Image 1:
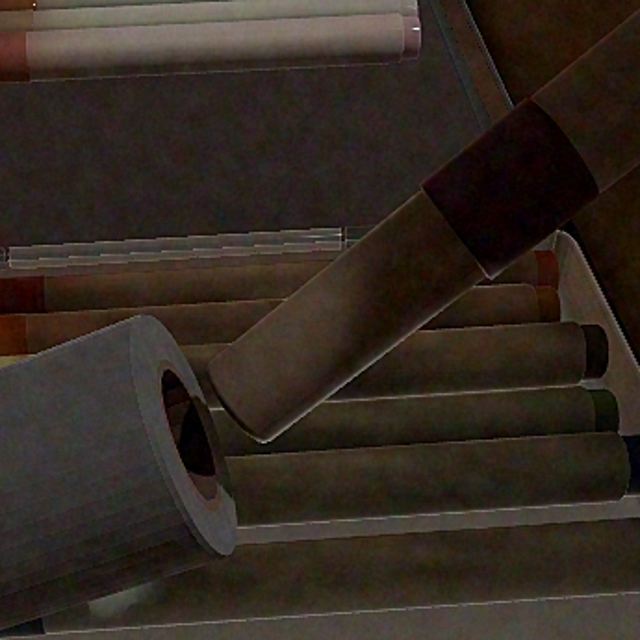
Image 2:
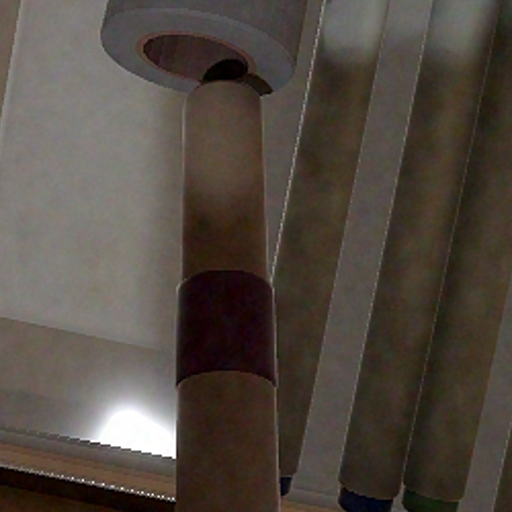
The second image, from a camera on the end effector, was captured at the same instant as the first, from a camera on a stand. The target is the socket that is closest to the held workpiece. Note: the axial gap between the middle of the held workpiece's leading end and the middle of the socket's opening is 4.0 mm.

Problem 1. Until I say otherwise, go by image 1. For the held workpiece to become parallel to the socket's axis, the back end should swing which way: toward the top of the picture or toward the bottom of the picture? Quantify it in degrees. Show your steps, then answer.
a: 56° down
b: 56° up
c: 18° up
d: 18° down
Leading end at x=233, y=407
30 mm back along its center line: x=488, y=206
If it were straight, that would be at x=536, y=300
The difference has a component of 104.4 px toward the top of the picture
At about 11.06 px/mm, that's 104.4 / 11.06 = 9.4 mm
Its back end leans asin(9.4 / 30) = 18° that way, so its leading end points toward the bottom of the picture
Final answer: d
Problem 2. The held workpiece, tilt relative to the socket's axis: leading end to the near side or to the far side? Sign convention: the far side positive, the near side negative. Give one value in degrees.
2
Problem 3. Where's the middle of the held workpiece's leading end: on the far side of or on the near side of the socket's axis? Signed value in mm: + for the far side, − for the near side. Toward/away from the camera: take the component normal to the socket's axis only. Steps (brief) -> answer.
Image 1: leading end at x=233, y=407, socket at x=190, y=435
Image 2: leading end at x=222, y=100, socket at x=195, y=58
Let g be the gap along the axis, d the offset away from image 1's camera, and s the offset downward in image 1
s ≈ -1.2 mm
In image 1 it looks 4.9 mm out along the axis: 0.97 g + 0.23 d = 4.9
In image 2 it looks 4.3 mm across the axis (right is positive): 0.81 d - 0.59 s = 4.3
Solving: g = 4.0 mm, d = 4.4 mm
Final answer: 4.4
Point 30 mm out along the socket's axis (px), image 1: x=499, y=327
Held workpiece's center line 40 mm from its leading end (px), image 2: x=226, y=407
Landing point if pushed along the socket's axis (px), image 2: x=228, y=71
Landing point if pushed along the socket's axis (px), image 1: x=196, y=420
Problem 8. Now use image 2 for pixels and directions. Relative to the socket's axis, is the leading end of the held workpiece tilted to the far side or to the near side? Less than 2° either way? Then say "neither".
Far side
